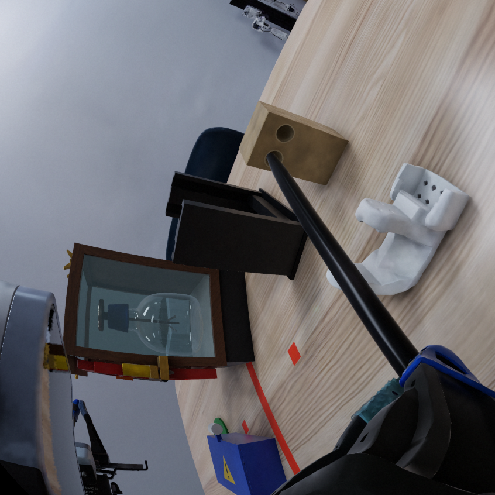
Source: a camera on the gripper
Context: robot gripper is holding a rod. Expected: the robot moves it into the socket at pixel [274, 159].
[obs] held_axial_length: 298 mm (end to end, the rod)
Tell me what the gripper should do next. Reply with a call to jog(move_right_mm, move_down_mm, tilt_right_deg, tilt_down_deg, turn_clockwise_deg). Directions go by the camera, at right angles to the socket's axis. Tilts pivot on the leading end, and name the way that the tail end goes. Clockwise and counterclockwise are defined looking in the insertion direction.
jog(6.3, 11.9, 1, 1, 0)
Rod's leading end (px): (270, 155)
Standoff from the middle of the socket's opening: 16 mm
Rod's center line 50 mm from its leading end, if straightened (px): (289, 185)
